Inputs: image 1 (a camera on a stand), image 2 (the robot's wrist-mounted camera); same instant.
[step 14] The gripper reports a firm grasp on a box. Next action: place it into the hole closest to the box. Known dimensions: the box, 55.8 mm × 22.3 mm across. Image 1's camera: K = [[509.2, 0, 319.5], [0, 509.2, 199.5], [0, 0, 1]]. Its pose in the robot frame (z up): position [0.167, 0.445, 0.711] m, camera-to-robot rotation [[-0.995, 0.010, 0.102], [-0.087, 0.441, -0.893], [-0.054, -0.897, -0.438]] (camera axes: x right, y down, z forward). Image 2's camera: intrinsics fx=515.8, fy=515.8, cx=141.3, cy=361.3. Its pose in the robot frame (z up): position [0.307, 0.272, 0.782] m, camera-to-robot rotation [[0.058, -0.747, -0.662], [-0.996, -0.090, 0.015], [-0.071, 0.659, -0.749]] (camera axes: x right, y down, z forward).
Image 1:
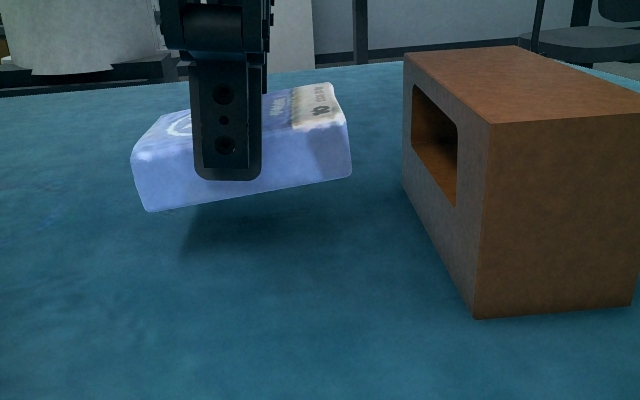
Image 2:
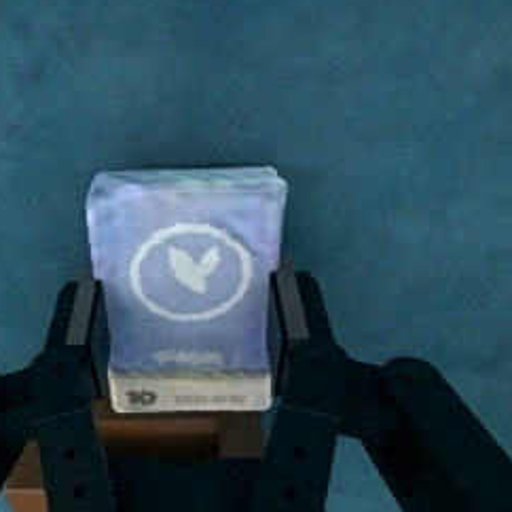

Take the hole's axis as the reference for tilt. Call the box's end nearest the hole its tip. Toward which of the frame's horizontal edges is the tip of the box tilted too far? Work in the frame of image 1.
Toward the top edge

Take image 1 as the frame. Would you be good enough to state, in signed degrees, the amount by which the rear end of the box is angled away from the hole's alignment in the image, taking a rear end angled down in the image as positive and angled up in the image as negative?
+7°
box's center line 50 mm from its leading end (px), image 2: (184,262)
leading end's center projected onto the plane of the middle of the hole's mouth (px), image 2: (191,448)
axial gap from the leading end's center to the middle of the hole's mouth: 29 mm

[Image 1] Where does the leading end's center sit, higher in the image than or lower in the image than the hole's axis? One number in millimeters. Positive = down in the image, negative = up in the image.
-8
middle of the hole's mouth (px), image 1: (431,137)
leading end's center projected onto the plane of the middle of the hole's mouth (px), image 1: (418,117)
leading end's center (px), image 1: (343,122)
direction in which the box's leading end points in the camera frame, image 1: [0.98, -0.19, -0.03]
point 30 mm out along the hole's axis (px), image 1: (346,144)
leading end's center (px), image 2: (188,395)
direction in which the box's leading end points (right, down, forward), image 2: [0.07, 0.83, 0.55]
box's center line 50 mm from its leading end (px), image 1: (216,148)
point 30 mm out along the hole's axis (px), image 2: (136,390)

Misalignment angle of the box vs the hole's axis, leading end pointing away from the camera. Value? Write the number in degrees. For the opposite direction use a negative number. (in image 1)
-3
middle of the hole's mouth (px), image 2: (144,445)

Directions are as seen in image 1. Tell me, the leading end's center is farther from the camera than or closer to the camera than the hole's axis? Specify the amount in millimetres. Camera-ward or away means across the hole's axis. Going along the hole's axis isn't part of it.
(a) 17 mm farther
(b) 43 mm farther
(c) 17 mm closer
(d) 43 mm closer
a

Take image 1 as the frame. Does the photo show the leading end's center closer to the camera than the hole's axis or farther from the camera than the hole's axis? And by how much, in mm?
farther, 17 mm

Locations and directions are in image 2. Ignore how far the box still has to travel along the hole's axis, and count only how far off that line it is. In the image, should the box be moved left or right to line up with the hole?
Left

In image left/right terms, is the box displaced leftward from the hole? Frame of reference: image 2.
No
